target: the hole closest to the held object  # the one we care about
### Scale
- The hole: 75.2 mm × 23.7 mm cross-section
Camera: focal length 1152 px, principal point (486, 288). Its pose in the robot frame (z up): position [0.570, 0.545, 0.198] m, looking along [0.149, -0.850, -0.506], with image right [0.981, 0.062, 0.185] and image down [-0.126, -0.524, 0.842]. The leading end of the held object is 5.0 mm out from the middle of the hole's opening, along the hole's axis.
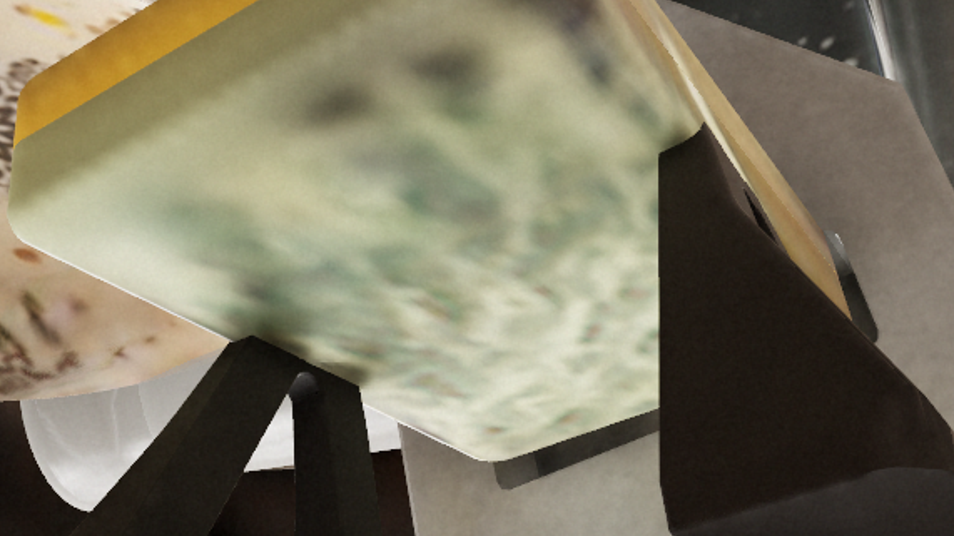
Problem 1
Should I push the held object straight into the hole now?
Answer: No. Twist the held object 4 deg counterclockwise, as seen from its tail end. Then push it straight in.
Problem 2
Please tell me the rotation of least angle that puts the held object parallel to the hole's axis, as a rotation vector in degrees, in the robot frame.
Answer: [1, 0, -1]
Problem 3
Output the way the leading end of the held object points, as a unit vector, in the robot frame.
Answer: [0.58, -0.82, 0.01]
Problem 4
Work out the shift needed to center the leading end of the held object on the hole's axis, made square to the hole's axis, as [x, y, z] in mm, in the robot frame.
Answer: [-0.1, -0.1, -0.6]
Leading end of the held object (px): (652, 358)
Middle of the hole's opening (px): (661, 364)
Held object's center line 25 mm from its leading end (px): (589, 309)
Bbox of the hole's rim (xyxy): [476, 225, 883, 493]
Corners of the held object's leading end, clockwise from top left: (485, 369), (819, 242), (852, 345), (498, 466)
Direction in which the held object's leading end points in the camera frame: [0.52, 0.37, 0.77]
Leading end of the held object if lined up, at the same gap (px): (650, 356)
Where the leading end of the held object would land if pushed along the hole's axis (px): (662, 367)
